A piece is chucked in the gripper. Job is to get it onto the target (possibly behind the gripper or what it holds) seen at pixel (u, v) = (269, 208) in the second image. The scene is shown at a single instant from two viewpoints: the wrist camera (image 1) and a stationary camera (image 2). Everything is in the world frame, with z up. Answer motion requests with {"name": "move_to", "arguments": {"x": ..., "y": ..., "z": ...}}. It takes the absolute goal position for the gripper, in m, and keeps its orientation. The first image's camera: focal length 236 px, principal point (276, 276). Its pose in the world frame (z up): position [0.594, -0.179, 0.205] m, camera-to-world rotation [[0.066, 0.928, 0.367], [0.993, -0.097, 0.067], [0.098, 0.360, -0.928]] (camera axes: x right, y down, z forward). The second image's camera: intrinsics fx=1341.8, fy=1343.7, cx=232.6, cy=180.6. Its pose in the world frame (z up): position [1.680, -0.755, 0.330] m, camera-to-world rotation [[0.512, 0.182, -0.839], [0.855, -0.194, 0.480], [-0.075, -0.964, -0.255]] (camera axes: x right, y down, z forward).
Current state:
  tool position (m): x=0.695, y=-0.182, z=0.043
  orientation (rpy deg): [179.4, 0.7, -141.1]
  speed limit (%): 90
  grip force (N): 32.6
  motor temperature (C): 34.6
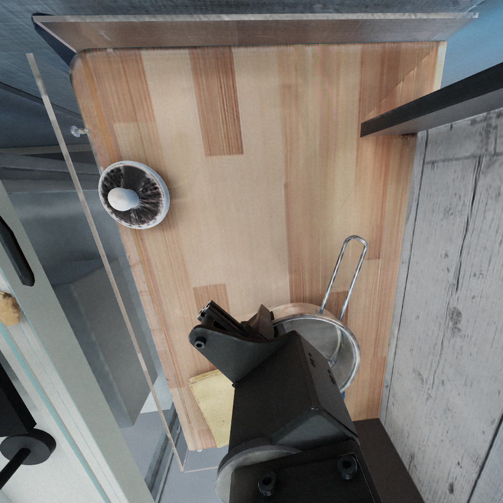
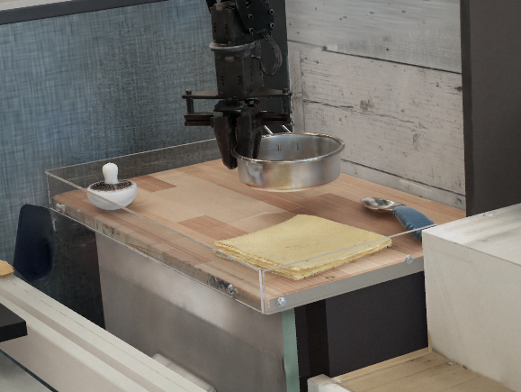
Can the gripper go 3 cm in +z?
{"name": "move_to", "arguments": {"x": 0.695, "y": -0.182, "z": 0.073}}
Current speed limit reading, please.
90%
